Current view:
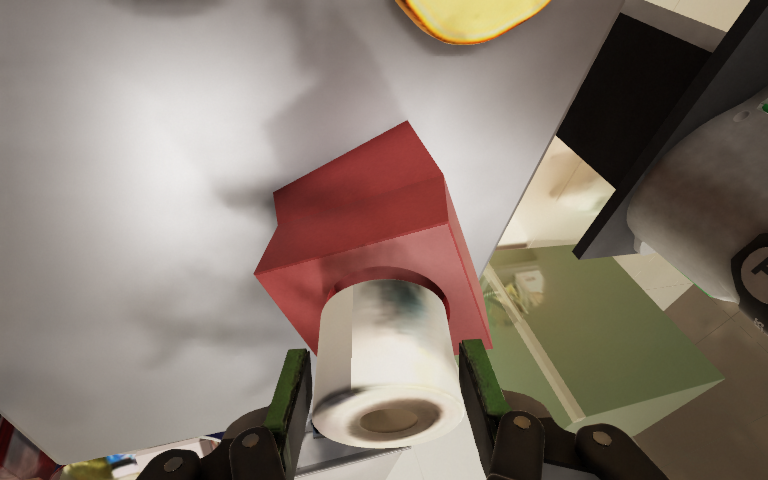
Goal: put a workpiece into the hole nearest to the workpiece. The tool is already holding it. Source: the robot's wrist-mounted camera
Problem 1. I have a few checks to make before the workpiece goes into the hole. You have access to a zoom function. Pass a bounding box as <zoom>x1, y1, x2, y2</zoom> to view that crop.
<zoom>260, 190, 530, 460</zoom>
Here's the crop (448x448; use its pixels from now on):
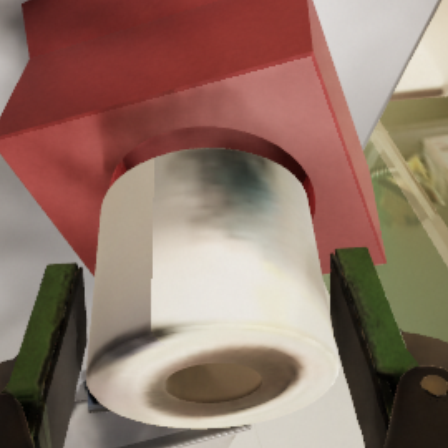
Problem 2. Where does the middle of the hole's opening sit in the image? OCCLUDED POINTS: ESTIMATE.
[211, 204]
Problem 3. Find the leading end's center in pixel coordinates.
[205, 213]
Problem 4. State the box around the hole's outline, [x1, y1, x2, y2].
[110, 126, 315, 269]
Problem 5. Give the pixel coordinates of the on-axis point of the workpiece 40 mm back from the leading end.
[211, 354]
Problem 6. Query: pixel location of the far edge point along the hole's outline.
[205, 268]
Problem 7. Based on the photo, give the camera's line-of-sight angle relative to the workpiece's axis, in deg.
55 deg
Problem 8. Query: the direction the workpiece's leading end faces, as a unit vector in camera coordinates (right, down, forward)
[-0.04, -0.69, 0.73]
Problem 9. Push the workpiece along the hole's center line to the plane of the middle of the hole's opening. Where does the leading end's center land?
[207, 190]
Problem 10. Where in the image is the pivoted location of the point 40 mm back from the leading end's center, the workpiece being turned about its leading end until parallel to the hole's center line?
[192, 344]
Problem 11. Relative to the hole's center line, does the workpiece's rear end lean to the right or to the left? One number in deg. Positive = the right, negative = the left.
+7
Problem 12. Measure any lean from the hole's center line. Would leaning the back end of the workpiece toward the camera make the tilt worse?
No
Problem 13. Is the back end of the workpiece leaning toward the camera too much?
No
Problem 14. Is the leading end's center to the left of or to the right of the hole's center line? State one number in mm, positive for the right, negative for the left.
-1.7
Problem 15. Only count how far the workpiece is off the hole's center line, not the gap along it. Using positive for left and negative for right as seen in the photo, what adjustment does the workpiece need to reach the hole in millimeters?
-1.7 mm
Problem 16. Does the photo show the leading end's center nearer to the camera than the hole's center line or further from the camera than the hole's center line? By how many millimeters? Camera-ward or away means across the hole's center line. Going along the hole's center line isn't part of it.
nearer, 5.8 mm
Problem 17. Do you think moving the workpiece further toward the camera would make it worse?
Yes
